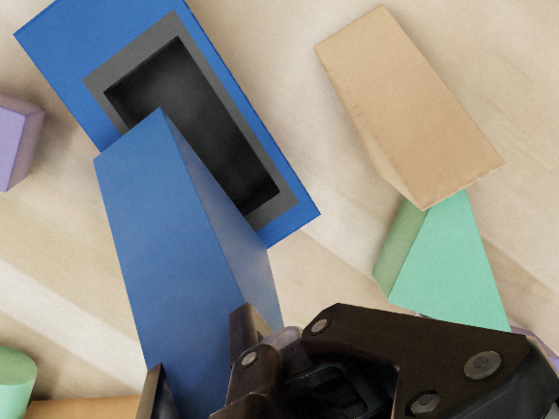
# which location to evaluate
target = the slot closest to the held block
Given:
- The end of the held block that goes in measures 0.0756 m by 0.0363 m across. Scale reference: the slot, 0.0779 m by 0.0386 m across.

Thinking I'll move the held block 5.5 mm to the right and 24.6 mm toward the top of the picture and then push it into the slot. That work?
Not yet. Tilt the held block's rear end 3 deg toward the top of the picture, pivoting on its leading end. Then make that move, and slide it straight in.
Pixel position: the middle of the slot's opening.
[194, 143]
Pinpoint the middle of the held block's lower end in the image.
[182, 204]
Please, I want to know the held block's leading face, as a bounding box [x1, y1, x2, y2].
[91, 105, 266, 291]
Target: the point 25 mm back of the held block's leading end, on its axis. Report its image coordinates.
[180, 222]
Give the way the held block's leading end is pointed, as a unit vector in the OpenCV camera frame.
[-0.04, -0.41, 0.91]
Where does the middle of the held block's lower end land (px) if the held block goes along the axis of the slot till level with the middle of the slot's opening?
[182, 200]
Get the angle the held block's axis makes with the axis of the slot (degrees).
3 deg
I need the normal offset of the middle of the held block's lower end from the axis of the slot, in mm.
25.2 mm
